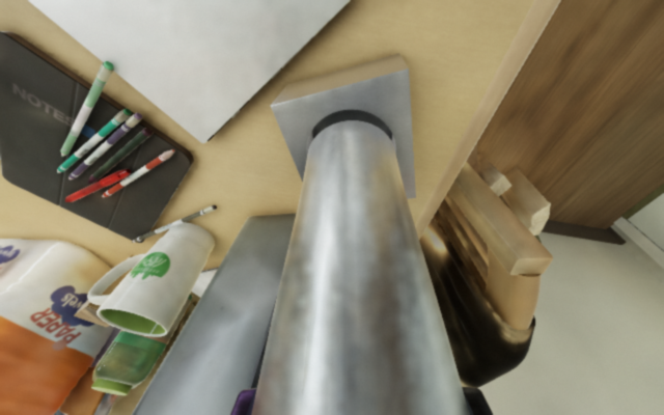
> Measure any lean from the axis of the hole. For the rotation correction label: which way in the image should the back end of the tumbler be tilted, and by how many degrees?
Left, 3.5°
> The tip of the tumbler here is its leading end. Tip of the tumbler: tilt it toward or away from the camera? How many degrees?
Away, 4.9°
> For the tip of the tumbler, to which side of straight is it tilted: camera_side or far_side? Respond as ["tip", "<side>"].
["tip", "camera_side"]
